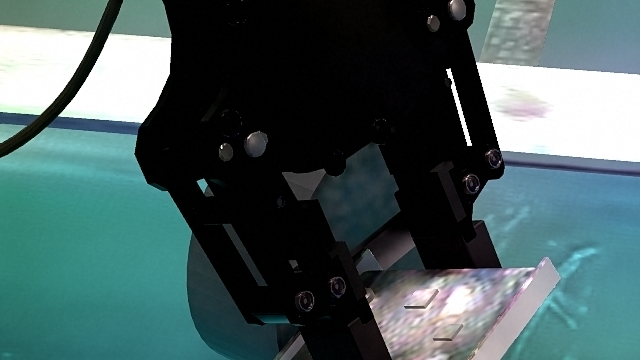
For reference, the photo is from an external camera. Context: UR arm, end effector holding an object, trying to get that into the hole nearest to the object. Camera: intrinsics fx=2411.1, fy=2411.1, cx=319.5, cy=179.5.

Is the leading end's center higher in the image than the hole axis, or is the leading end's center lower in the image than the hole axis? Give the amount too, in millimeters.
lower, 20.2 mm
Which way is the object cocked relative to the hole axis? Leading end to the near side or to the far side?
far side
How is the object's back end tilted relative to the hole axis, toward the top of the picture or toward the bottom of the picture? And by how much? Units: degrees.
up, 16°
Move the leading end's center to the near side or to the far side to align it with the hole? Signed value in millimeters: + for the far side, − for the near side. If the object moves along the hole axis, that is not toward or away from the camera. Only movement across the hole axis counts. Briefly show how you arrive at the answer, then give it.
Leading end at (325, 324), hole at (373, 256)
Gap along the axis ≈ 4.0 mm
Pushed straight in, it lands at (313, 318)
Its miss has a component of 31.1 px to the near side
Scale that way ≈ 2.0 px/mm
Offset = 31.1 / 2.0 = 15.6 mm
=> 15.6
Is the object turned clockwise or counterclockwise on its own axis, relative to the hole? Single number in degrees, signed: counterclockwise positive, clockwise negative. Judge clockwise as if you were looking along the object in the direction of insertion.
13
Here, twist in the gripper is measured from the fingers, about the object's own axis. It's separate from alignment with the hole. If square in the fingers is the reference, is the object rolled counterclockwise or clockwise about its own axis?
counterclockwise
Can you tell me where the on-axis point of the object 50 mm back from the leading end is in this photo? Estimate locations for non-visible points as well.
(470, 325)
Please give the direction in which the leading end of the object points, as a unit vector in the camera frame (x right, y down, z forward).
[-0.67, 0.04, 0.74]
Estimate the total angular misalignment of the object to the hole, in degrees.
25°
